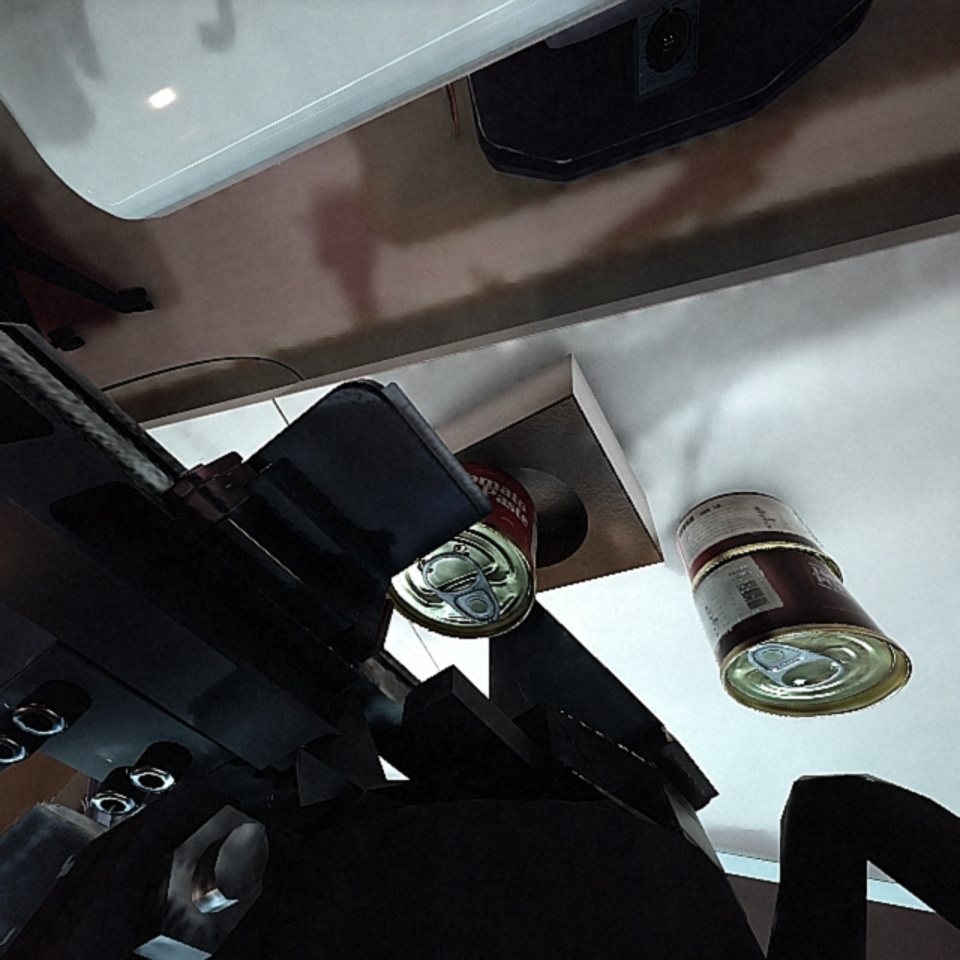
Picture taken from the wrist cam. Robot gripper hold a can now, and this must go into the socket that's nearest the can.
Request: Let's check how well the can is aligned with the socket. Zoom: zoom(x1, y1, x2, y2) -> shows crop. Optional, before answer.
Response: zoom(320, 380, 710, 770)
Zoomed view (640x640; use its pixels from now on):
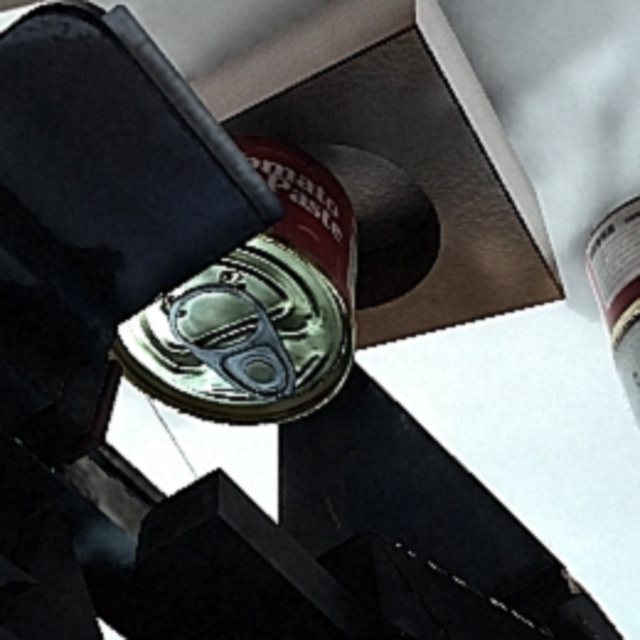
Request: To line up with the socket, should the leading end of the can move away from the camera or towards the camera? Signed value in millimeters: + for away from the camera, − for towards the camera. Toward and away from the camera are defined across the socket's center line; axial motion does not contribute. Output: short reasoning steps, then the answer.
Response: Leading end at (253, 224), socket at (326, 235)
Gap along the axis ≈ 3.9 mm
Pushed straight in, it lands at (256, 215)
Its miss has a component of 3.9 px towards the camera
Scale that way ≈ 2.88 px/mm
Offset = 3.9 / 2.88 = 1.4 mm
Answer: 1.4
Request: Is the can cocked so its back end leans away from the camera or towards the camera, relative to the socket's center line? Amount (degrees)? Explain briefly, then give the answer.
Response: If it were straight, the can would be seen about 43° from end-on
It's seen about 37° from end-on
Its back end leans 43 - 37 = 6° towards the camera, so its leading end points away from the camera
Answer: Towards, 6°
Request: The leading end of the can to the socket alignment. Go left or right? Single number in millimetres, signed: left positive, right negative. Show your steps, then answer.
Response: Leading end at (253, 224), socket at (326, 235)
Gap along the axis ≈ 3.9 mm
Pushed straight in, it lands at (256, 215)
Its miss has a component of 73.0 px left
Scale that way ≈ 3.88 px/mm
Offset = 73.0 / 3.88 = 18.8 mm
Answer: -18.8
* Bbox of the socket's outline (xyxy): [220, 143, 440, 310]
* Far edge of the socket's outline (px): (306, 306)
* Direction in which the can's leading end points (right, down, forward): [0.17, -0.48, 0.86]
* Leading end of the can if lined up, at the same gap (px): (324, 246)
